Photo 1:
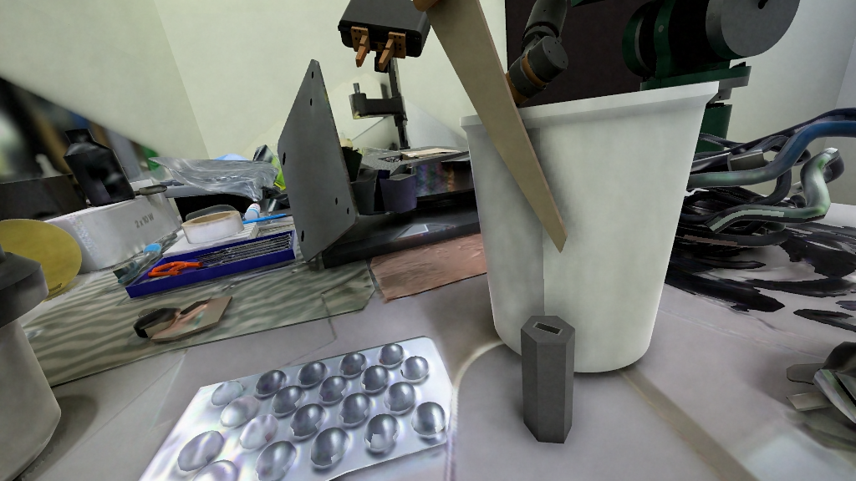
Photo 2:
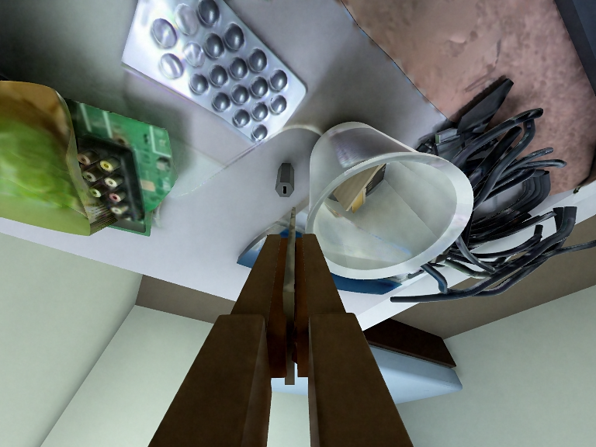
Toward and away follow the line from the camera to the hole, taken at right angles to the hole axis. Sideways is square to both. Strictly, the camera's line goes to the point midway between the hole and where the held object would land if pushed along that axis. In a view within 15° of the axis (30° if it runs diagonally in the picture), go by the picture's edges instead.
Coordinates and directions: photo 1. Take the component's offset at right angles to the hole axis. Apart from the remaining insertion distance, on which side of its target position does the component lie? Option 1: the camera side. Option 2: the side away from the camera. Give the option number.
2

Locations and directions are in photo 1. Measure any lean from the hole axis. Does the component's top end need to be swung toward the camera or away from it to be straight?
The top end needs to be swung toward the camera.

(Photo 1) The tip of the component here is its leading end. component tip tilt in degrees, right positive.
21.9

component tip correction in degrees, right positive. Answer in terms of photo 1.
-21.9

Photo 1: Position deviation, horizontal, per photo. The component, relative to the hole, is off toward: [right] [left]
Right
